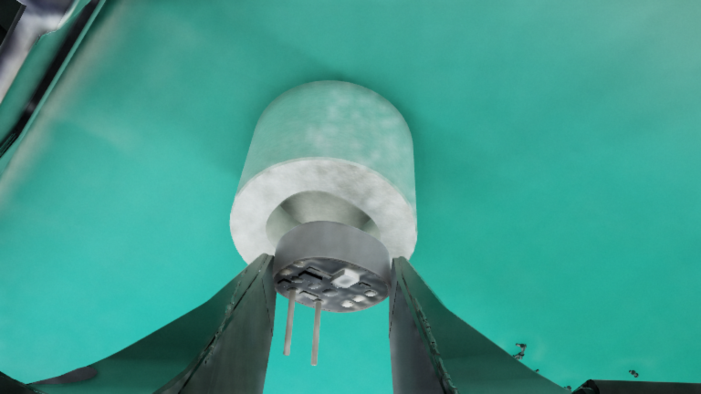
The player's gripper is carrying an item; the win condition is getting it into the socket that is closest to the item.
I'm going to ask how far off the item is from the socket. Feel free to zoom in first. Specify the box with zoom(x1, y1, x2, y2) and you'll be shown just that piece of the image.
zoom(200, 104, 490, 394)
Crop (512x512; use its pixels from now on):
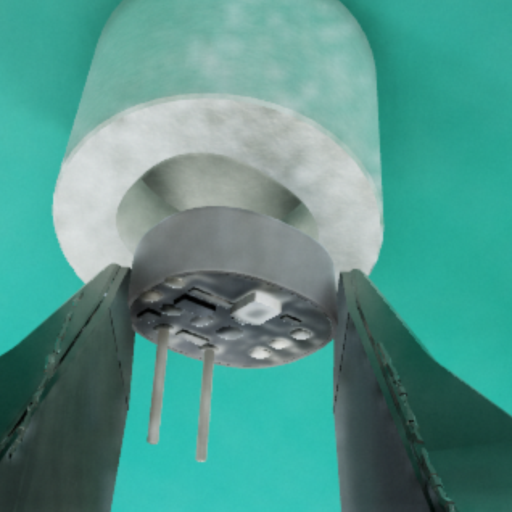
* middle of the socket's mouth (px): (217, 231)
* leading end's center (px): (235, 255)
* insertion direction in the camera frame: [0.05, -0.63, 0.78]
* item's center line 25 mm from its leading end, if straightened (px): (221, 400)
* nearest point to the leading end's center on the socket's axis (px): (213, 267)
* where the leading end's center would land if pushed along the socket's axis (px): (238, 218)
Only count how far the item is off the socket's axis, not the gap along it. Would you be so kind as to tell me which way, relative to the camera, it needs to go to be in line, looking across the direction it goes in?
Away from the camera
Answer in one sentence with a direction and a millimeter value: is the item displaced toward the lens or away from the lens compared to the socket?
It is displaced 2.7 mm toward the lens.
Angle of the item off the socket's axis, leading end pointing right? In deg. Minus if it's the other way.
-1.8
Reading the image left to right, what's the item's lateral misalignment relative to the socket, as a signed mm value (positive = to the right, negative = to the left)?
+2.9 mm
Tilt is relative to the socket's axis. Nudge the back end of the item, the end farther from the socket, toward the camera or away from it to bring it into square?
Toward the camera
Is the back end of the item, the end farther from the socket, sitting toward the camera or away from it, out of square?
Away from it
